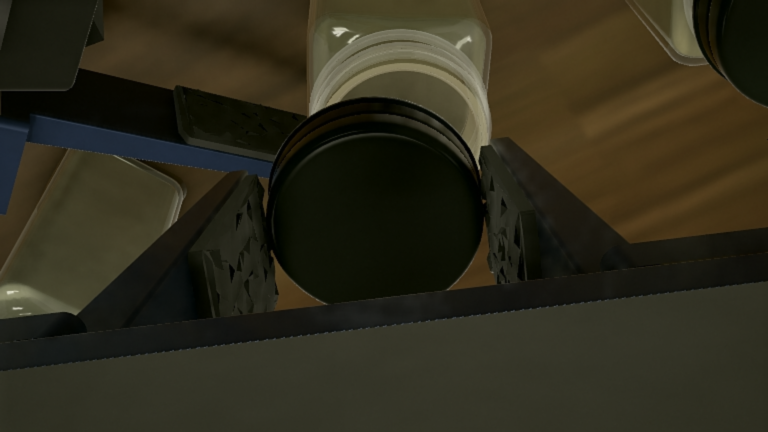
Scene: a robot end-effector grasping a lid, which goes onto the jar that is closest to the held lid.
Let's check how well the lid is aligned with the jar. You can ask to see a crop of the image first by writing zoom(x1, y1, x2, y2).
zoom(210, 0, 570, 360)
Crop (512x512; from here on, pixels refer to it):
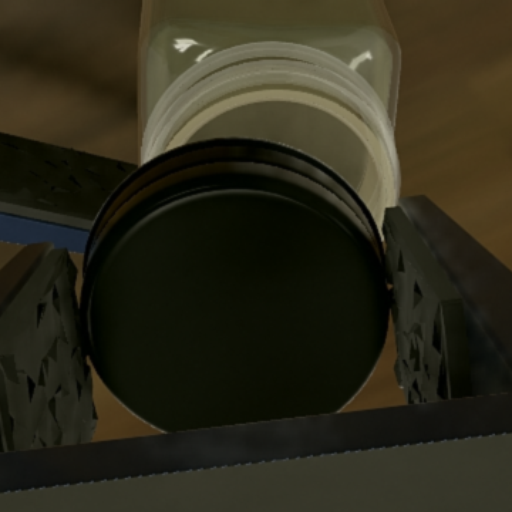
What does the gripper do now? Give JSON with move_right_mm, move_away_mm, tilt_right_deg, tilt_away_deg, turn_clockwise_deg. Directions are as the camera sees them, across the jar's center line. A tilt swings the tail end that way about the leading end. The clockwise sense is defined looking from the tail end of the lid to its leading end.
{"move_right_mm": 6.3, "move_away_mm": -4.4, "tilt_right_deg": 1, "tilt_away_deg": 5, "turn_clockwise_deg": 0}
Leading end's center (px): (234, 278)
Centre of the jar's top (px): (273, 203)
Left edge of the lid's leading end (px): (84, 290)
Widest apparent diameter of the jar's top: 249 px
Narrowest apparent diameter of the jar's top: 218 px
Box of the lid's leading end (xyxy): [83, 135, 385, 405]
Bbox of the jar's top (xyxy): [148, 87, 396, 307]
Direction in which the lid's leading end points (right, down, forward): [-0.01, -0.47, 0.88]
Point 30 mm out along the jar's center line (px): (286, 319)
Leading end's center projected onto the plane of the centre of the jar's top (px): (232, 233)
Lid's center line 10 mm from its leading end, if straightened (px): (237, 318)
